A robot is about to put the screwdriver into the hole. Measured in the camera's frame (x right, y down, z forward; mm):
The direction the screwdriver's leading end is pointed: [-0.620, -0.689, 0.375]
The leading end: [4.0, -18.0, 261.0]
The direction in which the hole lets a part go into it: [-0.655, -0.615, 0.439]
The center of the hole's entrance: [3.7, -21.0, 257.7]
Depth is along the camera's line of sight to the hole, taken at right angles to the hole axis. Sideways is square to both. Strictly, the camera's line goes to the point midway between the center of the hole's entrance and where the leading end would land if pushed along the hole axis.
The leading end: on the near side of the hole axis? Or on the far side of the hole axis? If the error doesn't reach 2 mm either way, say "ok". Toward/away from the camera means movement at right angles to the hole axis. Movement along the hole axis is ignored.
Far side
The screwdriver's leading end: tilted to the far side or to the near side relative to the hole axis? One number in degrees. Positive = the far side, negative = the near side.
-4
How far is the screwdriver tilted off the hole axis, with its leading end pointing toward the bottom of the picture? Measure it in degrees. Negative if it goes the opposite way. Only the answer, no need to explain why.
-5
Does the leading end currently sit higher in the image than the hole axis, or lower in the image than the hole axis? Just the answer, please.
Lower
